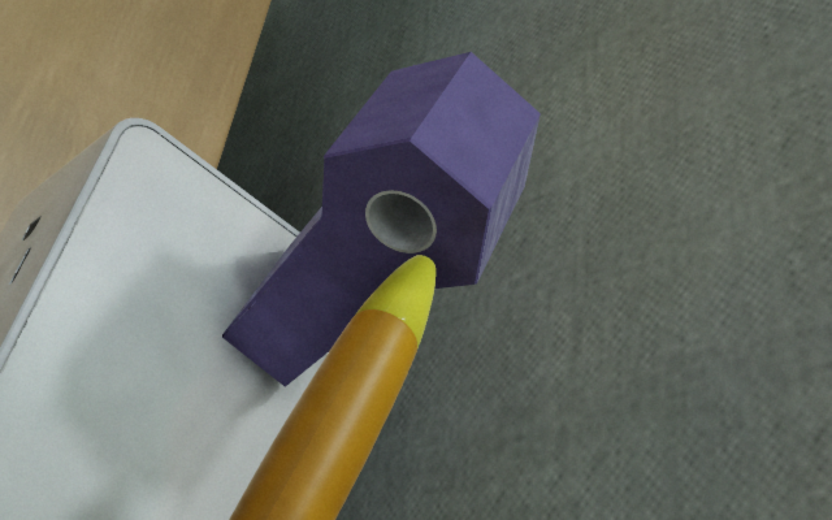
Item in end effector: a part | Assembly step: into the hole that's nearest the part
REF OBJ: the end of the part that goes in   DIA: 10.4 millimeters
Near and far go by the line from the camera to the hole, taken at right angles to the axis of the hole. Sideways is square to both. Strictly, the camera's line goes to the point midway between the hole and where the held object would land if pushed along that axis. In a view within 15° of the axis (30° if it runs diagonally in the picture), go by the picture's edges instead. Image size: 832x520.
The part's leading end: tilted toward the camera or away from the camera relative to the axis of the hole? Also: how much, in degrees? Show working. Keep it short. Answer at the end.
If it were straight, the part would be seen about 44° from end-on
It's seen about 49° from end-on
Its back end leans 49 - 44 = 5° away from the camera, so its leading end points toward the camera
Answer: toward, 5°
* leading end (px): (424, 263)
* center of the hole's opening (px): (400, 222)
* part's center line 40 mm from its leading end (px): (315, 463)
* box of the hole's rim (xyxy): [368, 193, 432, 250]
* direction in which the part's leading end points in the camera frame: [0.37, -0.66, 0.65]

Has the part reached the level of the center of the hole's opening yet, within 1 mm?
no
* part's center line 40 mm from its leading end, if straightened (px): (319, 448)
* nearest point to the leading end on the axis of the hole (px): (386, 244)
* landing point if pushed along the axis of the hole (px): (436, 241)
